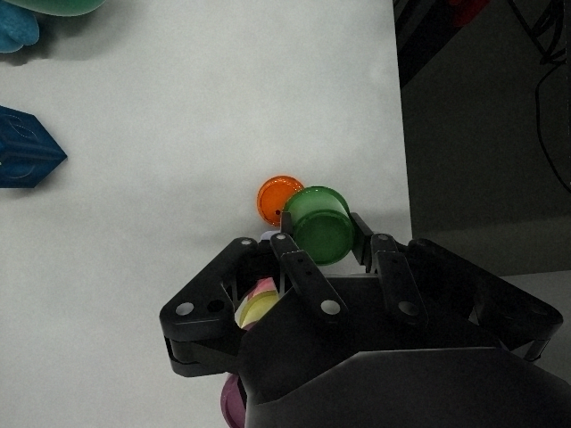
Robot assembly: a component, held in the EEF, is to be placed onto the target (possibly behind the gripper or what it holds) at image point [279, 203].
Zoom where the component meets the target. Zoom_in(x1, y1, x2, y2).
zoom_in(220, 170, 390, 340)
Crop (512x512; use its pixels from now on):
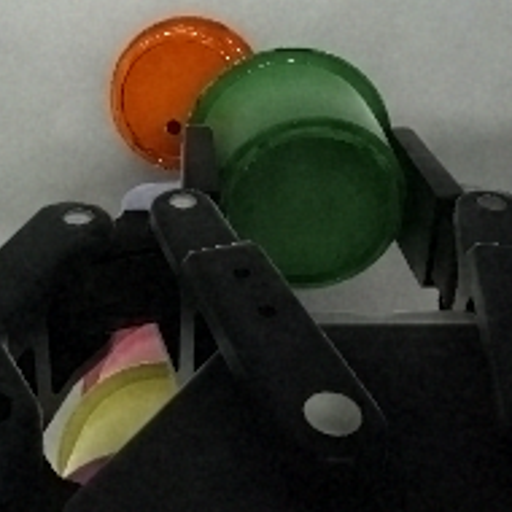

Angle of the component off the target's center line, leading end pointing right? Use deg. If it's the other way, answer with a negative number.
-5.0

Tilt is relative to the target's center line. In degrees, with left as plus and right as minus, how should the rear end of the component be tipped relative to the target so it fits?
+5.0°

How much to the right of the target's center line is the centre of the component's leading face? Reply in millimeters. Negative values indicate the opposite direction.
29.4

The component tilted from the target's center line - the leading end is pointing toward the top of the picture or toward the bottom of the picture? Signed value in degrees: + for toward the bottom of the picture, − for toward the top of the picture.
-17.2

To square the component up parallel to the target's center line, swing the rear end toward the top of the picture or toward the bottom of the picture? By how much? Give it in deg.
17.2 degrees up

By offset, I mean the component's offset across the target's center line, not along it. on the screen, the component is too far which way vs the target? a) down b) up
a

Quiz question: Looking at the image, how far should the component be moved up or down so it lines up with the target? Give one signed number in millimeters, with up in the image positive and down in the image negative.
+11.4 mm

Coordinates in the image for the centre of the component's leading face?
(286, 145)

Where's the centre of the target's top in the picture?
(179, 99)

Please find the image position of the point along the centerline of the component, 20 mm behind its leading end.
(298, 179)

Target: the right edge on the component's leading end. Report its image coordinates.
(388, 142)

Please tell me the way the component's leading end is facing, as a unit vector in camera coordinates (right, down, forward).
[-0.03, -0.39, 0.92]

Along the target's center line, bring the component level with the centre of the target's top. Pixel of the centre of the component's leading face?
(283, 140)

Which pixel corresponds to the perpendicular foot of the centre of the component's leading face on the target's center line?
(175, 102)

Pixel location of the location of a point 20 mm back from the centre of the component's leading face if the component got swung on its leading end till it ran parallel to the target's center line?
(291, 155)
